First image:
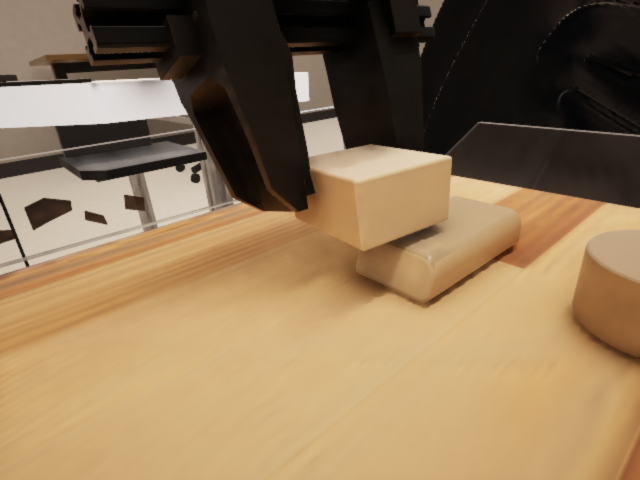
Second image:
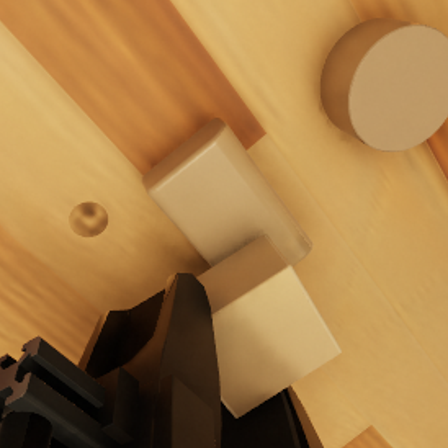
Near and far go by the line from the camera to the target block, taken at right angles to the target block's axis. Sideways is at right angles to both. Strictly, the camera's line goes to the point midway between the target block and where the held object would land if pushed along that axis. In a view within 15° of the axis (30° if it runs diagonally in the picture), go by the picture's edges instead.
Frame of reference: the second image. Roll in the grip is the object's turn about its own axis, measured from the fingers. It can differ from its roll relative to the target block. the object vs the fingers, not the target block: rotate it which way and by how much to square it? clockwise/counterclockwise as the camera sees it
counterclockwise, 6°
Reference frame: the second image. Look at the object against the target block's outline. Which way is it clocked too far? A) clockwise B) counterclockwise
A
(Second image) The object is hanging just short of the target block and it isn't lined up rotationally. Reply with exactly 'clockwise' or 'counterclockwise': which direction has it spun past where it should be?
clockwise
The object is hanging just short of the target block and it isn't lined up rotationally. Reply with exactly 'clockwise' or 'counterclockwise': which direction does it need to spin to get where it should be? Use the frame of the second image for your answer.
counterclockwise
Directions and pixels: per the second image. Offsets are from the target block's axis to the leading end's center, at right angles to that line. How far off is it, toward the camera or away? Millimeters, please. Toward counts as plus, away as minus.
-18.0 mm
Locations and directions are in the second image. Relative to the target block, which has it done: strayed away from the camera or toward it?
away
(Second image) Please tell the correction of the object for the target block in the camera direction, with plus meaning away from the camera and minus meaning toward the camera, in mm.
-18.0 mm
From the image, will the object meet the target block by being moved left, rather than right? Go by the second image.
No
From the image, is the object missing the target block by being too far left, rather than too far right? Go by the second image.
Yes
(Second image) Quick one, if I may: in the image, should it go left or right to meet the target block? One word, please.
right
